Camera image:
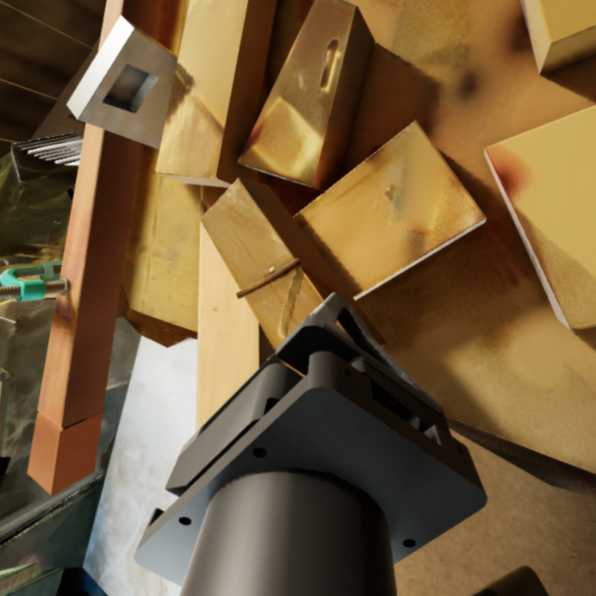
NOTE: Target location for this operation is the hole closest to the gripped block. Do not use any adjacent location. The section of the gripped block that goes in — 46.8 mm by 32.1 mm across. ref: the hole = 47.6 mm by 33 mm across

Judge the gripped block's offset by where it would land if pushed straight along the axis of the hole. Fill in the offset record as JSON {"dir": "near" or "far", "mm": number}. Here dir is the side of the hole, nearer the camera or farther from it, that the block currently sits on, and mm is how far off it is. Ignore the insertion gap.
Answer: {"dir": "near", "mm": 9.9}
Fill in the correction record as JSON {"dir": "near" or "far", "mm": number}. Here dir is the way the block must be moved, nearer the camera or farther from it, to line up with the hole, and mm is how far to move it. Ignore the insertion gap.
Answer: {"dir": "far", "mm": 9.9}
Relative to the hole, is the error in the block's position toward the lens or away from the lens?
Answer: Toward the lens
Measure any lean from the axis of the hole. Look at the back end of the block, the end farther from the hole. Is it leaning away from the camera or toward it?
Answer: Toward it
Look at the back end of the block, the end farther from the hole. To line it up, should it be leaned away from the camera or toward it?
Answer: Away
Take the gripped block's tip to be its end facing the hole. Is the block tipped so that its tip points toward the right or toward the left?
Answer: Its tip points toward the right.
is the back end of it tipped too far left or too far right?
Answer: left
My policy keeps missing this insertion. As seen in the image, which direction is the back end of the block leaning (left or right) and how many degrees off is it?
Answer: Left, 8.1 degrees
